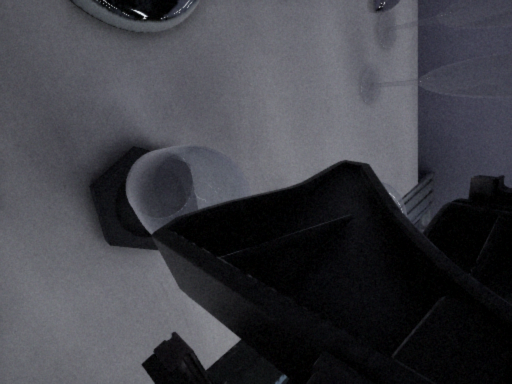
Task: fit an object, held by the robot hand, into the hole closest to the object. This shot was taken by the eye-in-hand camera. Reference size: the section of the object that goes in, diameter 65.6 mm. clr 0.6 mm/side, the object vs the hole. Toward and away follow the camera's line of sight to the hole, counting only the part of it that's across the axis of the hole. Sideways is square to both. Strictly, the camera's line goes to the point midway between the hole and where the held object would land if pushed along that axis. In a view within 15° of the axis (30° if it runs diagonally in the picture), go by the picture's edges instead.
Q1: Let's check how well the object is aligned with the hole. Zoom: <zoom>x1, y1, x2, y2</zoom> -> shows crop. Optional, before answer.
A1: <zoom>70, 110, 250, 290</zoom>
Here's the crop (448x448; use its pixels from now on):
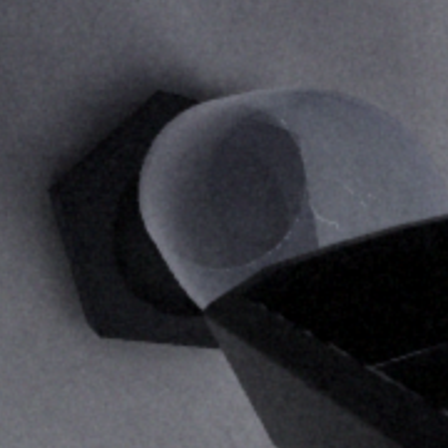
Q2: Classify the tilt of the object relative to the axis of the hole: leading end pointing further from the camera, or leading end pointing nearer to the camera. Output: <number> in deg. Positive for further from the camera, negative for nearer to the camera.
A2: 0
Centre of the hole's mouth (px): [205, 229]
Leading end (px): [229, 187]
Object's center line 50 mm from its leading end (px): [298, 216]
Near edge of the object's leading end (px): [148, 148]
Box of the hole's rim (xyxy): [110, 139, 287, 316]
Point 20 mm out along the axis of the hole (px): [228, 241]
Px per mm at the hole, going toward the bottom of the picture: 2.7
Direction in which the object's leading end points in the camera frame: [-0.64, -0.19, 0.74]
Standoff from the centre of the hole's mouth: 16.4 mm
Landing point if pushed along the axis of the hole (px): [210, 179]
